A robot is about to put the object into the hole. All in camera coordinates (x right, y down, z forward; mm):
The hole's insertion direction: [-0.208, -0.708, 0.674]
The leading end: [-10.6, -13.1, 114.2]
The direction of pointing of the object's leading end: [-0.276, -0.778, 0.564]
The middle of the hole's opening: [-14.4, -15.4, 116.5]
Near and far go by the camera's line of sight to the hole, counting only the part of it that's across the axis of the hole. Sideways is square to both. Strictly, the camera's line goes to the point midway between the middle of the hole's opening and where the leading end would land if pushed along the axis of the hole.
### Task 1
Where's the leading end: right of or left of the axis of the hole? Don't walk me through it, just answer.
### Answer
Right
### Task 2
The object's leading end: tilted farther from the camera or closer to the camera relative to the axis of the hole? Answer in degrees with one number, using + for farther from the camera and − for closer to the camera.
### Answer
-8
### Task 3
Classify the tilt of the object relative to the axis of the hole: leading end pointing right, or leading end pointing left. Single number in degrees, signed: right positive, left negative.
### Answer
-3
